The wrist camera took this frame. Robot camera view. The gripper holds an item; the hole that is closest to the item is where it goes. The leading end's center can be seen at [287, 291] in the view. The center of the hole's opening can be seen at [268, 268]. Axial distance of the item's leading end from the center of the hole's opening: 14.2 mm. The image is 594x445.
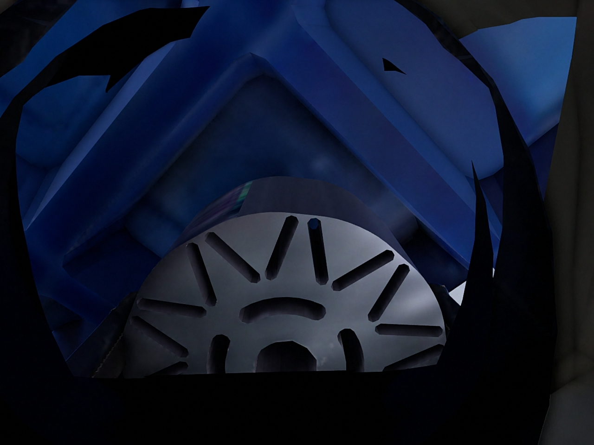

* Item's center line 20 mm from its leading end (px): [286, 323]
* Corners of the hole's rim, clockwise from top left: [249, 40], [477, 270], [279, 413], [53, 266]
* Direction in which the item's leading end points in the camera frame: [-0.01, -0.28, 0.96]
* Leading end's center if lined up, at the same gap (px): [266, 293]
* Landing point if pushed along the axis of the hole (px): [287, 267]
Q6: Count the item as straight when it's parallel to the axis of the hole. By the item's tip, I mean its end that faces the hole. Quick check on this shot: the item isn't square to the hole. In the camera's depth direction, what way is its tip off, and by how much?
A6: Away from the camera, 10.9°
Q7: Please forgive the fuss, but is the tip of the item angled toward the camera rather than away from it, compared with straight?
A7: No
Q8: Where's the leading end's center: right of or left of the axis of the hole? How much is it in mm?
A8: 6.7 mm right
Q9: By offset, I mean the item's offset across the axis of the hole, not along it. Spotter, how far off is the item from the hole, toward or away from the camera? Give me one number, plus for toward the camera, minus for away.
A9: +0.9 mm
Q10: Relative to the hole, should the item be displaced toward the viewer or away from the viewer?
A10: Away from the viewer
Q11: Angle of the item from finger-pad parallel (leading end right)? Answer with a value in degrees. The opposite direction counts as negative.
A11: 0.7
